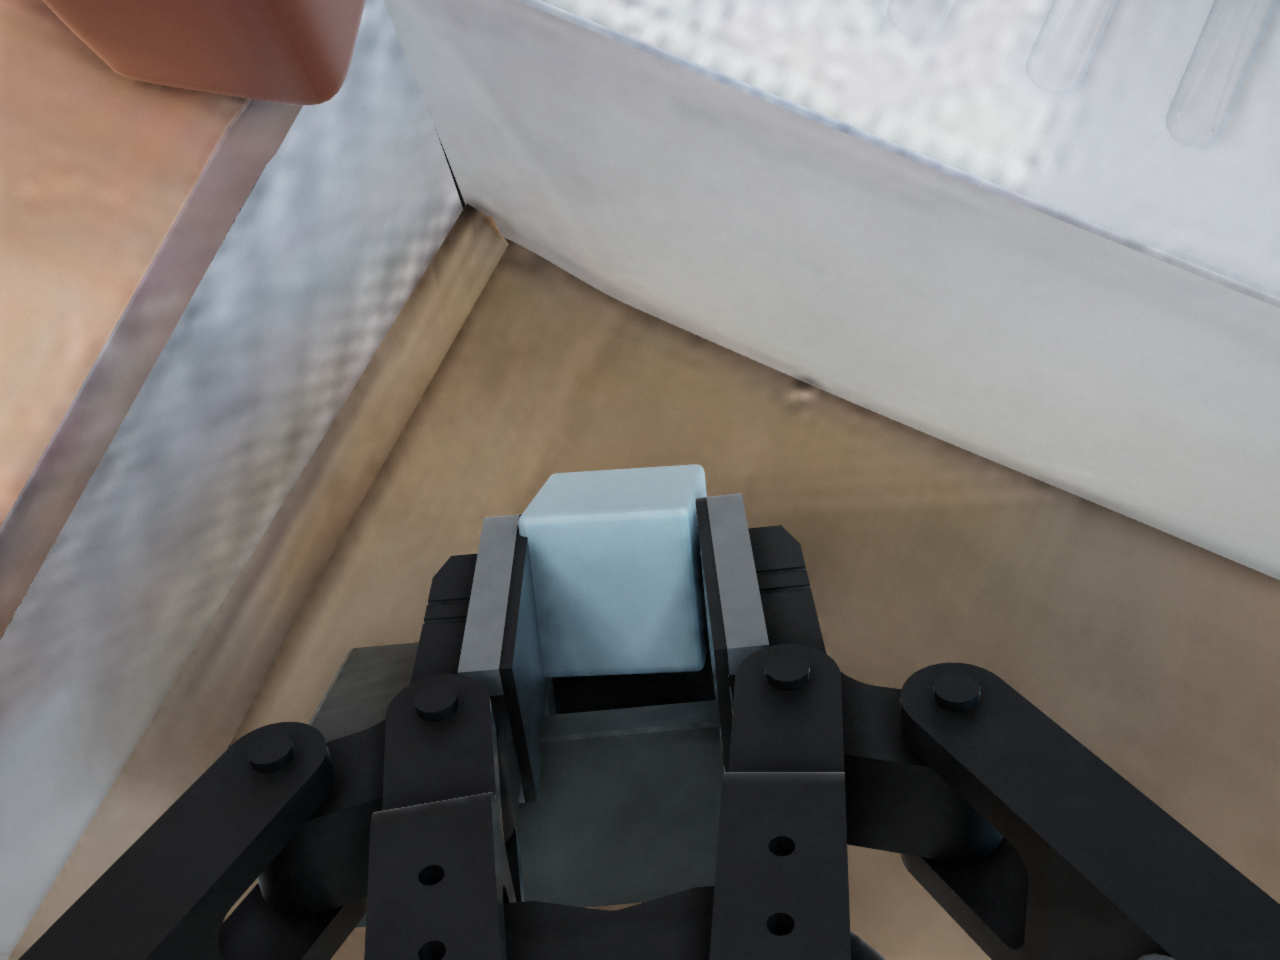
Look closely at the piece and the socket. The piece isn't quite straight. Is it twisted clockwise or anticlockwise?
clockwise
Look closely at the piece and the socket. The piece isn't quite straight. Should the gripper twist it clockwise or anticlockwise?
anticlockwise
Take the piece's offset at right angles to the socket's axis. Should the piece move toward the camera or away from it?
toward
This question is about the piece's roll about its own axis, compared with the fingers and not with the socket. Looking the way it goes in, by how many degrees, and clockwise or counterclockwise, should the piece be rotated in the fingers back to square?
It should be rotated 7° counterclockwise back to square.
